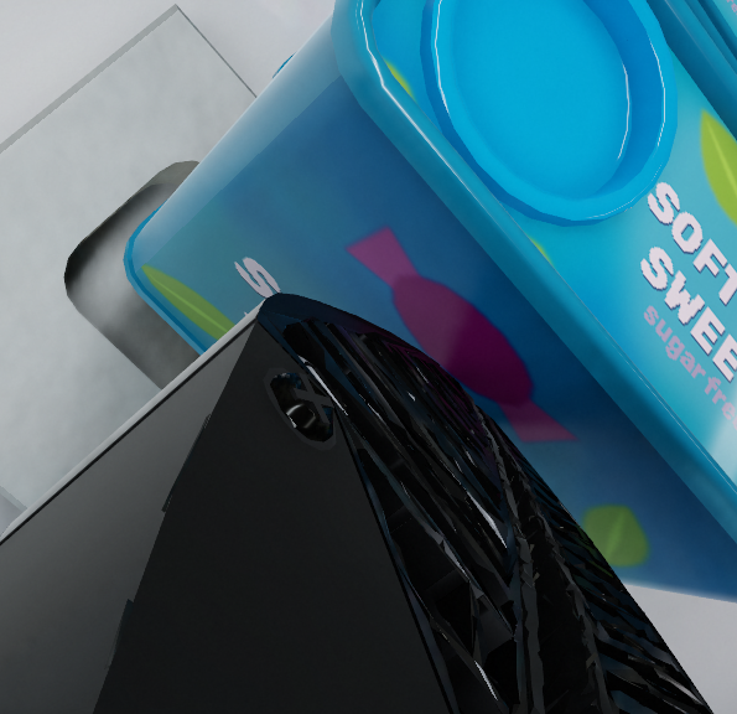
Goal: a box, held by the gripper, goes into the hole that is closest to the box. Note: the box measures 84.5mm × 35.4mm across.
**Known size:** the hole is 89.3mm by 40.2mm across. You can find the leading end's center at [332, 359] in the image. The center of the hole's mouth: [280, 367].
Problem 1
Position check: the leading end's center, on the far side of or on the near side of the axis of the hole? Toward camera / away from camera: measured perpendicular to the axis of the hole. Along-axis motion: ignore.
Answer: far side
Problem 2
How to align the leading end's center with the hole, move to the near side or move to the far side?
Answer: near side
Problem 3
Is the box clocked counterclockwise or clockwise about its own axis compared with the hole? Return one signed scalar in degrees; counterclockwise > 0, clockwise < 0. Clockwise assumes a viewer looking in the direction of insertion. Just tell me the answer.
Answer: -1
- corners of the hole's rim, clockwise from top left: [41, 276], [193, 141], [469, 439], [360, 577]
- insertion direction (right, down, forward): [-0.49, 0.04, 0.87]
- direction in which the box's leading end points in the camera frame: [-0.49, 0.11, 0.87]
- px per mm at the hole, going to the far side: 4.6
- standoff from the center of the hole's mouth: 17.4 mm
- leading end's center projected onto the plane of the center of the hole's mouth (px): [300, 362]
